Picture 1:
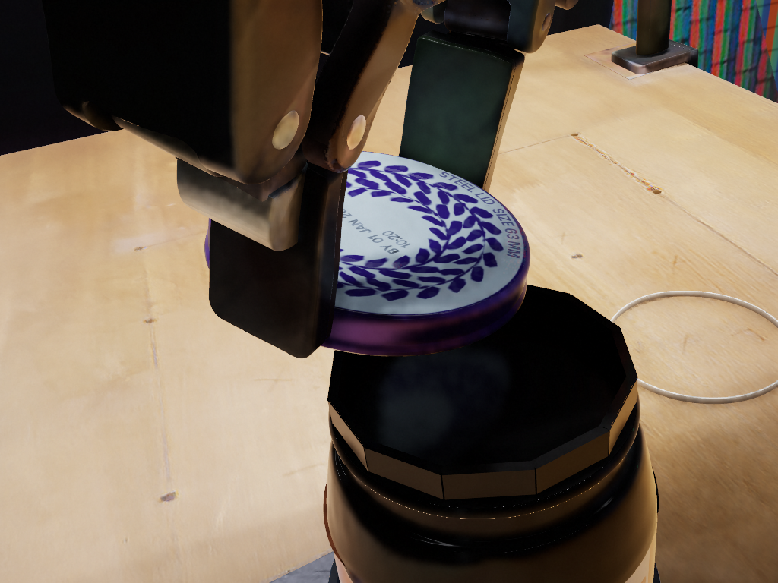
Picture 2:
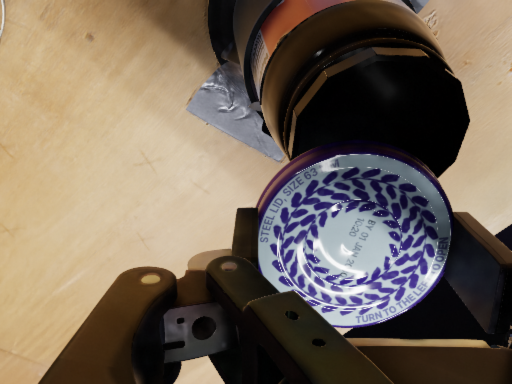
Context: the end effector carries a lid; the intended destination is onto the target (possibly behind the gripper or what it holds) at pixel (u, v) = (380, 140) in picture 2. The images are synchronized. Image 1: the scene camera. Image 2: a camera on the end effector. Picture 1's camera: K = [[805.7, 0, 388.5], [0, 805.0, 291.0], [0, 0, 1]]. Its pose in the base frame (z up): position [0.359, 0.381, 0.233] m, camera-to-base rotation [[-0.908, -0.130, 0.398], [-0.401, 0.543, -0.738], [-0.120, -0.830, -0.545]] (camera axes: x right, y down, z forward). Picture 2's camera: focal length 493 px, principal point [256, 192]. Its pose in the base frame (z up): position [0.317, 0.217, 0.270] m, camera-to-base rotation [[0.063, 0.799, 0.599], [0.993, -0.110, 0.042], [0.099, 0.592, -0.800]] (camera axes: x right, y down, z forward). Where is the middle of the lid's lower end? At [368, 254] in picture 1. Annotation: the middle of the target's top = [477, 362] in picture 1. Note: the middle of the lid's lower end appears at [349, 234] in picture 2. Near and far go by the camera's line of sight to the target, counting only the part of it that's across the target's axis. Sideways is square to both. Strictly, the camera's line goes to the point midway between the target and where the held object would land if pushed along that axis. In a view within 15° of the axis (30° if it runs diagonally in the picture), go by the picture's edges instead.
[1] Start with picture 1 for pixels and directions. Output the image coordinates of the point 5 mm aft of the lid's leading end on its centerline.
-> [371, 233]

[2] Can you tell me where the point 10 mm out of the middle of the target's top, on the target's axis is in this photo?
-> [474, 320]

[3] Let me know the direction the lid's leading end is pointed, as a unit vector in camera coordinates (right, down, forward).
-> [-0.14, 0.81, 0.57]

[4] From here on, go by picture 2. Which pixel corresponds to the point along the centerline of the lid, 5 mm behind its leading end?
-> [352, 241]

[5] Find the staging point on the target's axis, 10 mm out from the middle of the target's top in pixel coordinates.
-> [389, 156]

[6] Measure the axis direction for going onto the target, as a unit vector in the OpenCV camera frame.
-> [-0.10, -0.59, 0.80]

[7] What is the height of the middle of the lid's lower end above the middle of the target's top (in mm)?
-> 14

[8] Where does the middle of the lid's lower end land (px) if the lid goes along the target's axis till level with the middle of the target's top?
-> [339, 209]

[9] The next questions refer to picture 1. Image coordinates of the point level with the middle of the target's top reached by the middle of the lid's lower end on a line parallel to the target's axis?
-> [376, 307]

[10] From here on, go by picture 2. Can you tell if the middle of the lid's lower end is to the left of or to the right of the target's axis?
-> Left

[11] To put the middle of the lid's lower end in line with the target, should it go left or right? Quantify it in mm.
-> 22 mm right

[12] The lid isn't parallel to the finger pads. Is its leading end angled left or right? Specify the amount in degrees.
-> 0.1 degrees left

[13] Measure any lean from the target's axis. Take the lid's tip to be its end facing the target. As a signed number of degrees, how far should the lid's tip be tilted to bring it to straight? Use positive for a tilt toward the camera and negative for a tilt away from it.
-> +15.1°

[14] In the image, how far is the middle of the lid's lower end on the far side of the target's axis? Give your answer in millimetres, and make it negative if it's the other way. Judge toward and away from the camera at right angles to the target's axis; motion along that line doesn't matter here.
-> 20

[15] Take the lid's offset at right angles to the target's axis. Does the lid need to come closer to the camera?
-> Yes.

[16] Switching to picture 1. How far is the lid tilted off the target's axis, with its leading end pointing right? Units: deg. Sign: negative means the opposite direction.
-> -15.0

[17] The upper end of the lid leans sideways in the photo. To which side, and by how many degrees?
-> Right, 15.0°
